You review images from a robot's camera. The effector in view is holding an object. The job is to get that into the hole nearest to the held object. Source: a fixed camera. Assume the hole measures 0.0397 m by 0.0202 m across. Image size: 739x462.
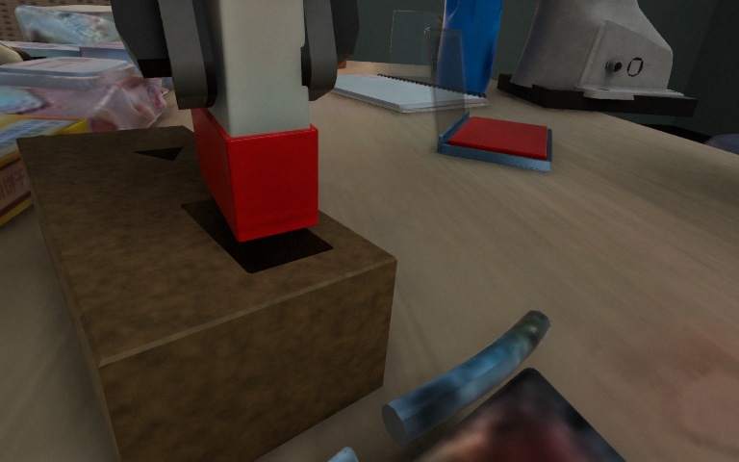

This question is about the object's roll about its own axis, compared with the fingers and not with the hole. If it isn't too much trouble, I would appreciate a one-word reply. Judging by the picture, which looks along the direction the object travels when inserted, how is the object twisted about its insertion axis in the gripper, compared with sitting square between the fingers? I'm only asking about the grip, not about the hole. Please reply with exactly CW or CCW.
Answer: CCW

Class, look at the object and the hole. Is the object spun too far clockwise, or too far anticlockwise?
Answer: clockwise

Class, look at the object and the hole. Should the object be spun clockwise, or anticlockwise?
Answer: anticlockwise

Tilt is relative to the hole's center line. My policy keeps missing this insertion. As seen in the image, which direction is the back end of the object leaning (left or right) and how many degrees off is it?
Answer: Left, 2 degrees

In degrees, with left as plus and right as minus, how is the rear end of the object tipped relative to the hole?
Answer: +2°

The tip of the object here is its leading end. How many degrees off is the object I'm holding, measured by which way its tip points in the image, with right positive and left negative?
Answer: 2°

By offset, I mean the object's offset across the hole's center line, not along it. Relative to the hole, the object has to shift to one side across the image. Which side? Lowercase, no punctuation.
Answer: left

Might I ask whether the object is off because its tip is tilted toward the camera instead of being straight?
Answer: No

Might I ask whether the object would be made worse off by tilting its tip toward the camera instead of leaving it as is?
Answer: No

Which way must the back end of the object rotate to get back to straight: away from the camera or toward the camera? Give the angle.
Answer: Away from the camera, 5°

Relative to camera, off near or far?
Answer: Far
